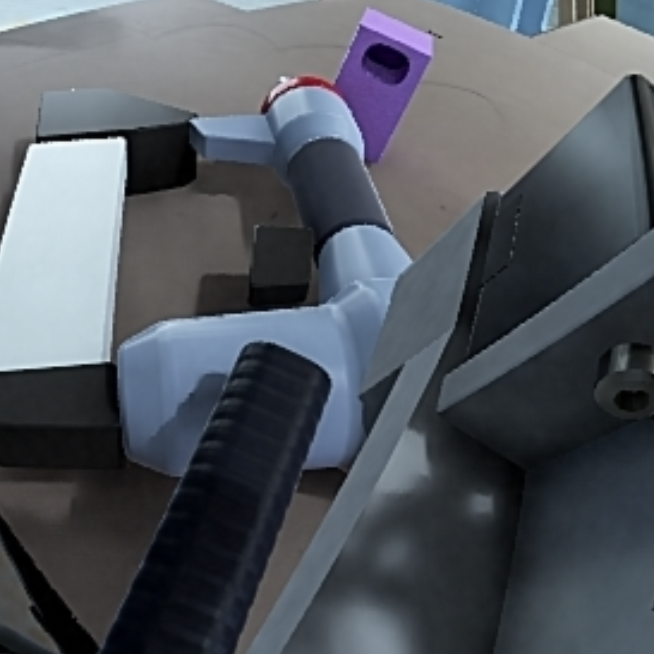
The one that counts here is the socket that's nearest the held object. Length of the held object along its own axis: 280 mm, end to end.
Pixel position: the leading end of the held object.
(284, 371)
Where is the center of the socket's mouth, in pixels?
(385, 64)
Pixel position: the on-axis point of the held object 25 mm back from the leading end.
(258, 435)
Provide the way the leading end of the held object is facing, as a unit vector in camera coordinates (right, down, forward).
[0.32, -0.63, 0.71]
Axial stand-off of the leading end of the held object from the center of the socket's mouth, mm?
Can't tell exactly at this size: probably 250 to 295 mm. A closer look would settle it.
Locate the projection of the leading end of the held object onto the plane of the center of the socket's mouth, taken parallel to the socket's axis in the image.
(372, 60)
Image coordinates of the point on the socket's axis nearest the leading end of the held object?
(313, 380)
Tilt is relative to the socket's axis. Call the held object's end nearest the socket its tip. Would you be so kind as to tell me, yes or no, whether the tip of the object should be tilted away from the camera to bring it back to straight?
Yes
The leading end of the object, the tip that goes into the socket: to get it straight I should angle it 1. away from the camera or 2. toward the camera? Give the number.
1
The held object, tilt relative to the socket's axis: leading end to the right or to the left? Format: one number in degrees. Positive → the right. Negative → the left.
4
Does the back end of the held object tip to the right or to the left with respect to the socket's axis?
Left
